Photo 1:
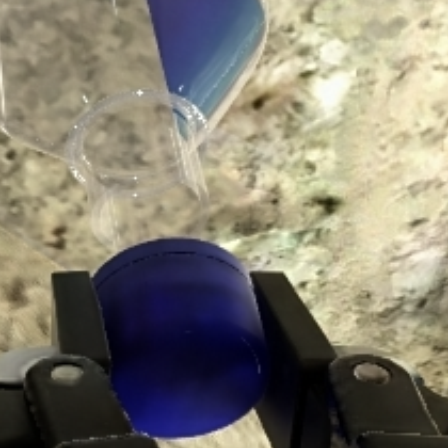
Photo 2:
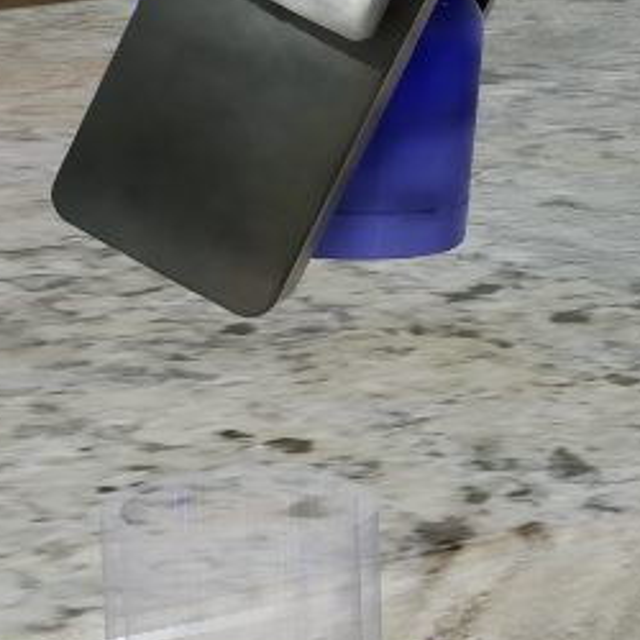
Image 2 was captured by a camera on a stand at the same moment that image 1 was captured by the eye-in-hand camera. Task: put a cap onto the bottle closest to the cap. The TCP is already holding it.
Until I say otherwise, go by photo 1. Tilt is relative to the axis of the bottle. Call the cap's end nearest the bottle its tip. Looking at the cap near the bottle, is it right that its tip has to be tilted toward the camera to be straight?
Yes
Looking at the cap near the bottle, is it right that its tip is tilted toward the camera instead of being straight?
No
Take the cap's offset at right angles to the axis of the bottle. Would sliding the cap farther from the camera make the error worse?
No
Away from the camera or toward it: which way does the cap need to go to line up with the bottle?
away
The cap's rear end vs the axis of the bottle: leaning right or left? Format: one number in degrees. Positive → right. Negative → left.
-1
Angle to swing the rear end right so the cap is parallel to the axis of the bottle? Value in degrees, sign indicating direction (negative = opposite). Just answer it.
1
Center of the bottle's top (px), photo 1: (150, 216)
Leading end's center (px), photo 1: (167, 299)
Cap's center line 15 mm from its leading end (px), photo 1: (177, 360)
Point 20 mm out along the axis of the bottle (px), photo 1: (164, 291)
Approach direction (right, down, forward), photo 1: [-0.07, -0.77, 0.63]
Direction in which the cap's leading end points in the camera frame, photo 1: [-0.03, -0.69, 0.72]
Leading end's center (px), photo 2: (290, 222)
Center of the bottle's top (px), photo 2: (239, 506)
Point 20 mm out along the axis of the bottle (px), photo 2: (230, 291)
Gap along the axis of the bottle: 26.2 mm
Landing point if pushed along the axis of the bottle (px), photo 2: (299, 505)
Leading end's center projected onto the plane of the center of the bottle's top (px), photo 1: (147, 198)
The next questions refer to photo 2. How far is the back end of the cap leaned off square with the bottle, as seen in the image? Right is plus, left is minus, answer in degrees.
7°
